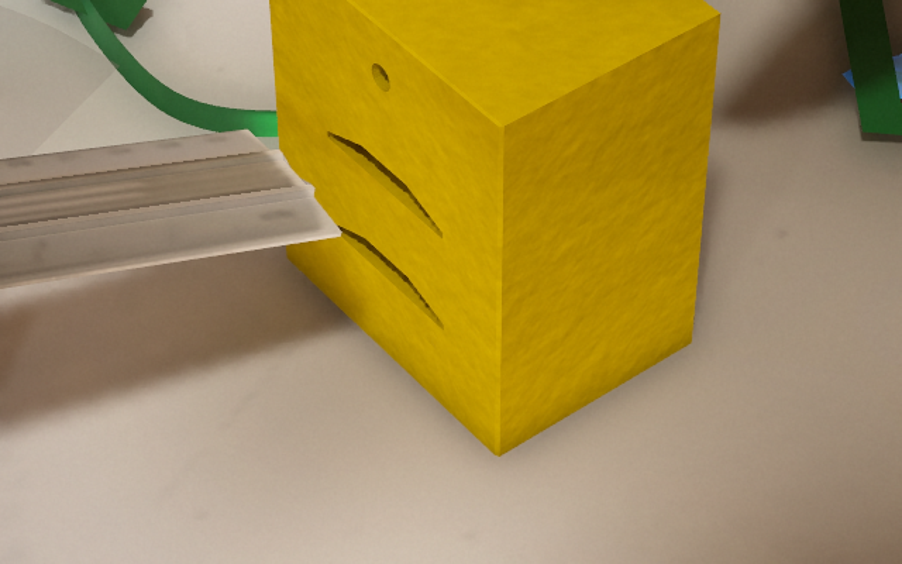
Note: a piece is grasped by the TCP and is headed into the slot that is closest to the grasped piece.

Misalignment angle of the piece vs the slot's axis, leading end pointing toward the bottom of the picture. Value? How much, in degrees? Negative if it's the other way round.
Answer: 16
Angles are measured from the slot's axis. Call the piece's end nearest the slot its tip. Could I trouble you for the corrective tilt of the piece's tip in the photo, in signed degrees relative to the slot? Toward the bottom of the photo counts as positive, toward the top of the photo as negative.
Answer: -16°
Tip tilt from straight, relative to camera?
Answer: 11° away from the camera.
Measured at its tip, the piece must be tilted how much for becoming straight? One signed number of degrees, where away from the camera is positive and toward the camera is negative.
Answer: -11°
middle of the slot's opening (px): (383, 176)
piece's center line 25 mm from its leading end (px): (169, 193)
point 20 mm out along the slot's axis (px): (290, 224)
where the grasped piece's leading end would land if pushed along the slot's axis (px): (367, 138)
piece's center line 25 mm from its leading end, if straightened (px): (172, 238)
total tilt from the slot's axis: 19°
